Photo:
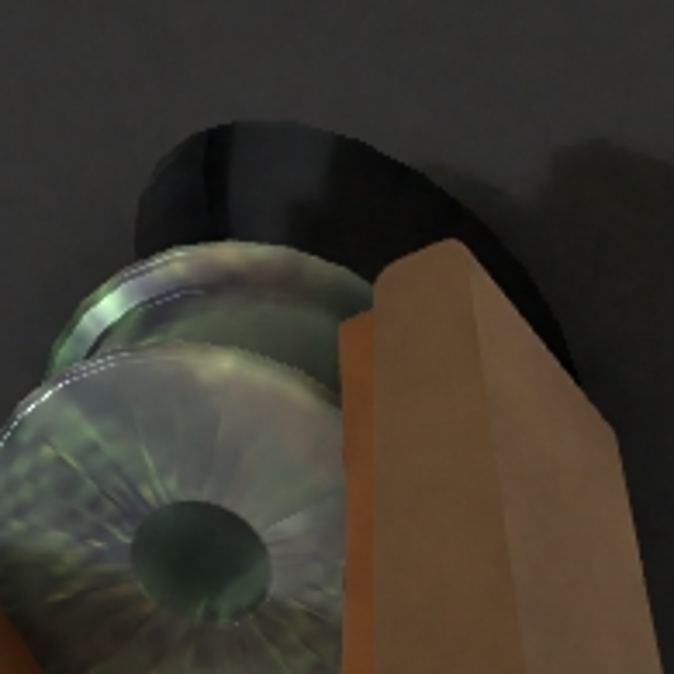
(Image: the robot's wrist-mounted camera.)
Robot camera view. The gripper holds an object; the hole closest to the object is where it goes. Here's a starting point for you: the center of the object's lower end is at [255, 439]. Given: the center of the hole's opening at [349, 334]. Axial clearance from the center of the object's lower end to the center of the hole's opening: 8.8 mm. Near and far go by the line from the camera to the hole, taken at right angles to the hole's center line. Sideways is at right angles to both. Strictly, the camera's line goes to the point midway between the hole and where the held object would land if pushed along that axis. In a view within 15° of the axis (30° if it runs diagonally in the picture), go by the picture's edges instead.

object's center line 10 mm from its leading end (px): [204, 554]
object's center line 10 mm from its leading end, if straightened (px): [136, 583]
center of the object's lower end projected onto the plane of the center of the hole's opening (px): [350, 324]

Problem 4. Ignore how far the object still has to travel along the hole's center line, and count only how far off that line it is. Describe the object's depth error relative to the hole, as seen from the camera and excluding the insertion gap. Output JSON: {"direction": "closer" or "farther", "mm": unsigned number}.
{"direction": "closer", "mm": 1}

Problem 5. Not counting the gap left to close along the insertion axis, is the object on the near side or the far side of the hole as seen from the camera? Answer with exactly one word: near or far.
near

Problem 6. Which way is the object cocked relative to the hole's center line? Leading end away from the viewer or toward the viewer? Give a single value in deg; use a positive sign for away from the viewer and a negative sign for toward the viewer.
23.1

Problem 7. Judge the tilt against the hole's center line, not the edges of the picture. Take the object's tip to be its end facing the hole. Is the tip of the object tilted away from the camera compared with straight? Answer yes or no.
yes
